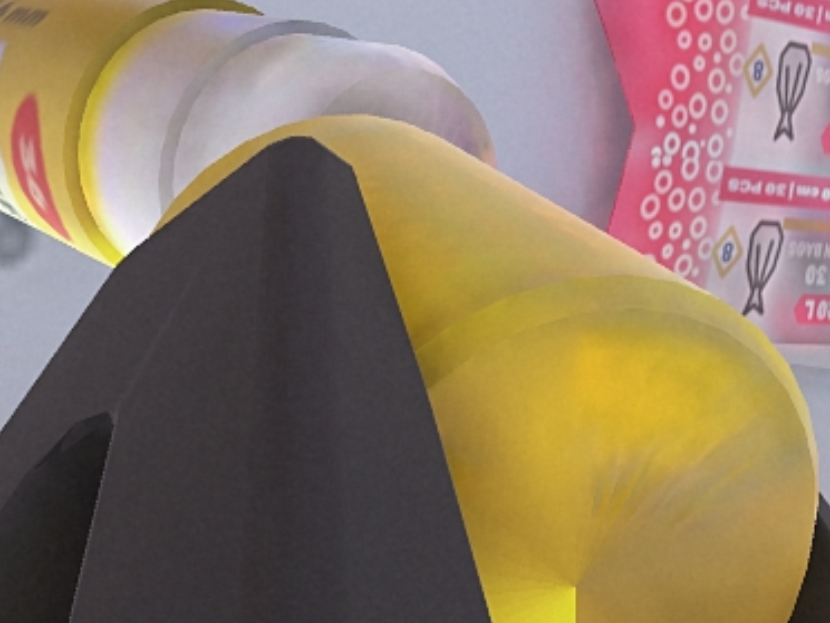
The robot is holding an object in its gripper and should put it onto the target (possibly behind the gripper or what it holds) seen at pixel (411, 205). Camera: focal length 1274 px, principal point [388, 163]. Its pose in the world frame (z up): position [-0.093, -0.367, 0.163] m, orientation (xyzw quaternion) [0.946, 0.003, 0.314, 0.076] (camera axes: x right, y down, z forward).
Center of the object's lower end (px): [333, 322]
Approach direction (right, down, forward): [-0.59, -0.15, 0.79]
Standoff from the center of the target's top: 3.8 mm
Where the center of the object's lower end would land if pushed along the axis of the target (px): [299, 307]

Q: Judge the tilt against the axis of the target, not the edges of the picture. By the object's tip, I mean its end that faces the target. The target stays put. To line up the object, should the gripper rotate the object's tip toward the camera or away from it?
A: Rotate the tip 11° toward the camera.

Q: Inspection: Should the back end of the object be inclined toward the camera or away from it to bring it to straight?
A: The back end should be inclined 11° away from the camera.

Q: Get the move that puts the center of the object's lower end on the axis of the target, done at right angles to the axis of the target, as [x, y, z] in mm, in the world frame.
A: [8.4, 6.0, 0.0]

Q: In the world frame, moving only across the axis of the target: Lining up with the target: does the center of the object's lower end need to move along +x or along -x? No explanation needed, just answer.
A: +x

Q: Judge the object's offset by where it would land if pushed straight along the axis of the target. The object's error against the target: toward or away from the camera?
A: Toward

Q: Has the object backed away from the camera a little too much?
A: No

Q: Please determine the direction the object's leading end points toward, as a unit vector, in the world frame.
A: [0.24, 0.10, -0.97]

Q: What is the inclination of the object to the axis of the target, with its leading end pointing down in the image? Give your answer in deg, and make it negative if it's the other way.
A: -11

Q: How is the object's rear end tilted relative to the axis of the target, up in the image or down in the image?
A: Down
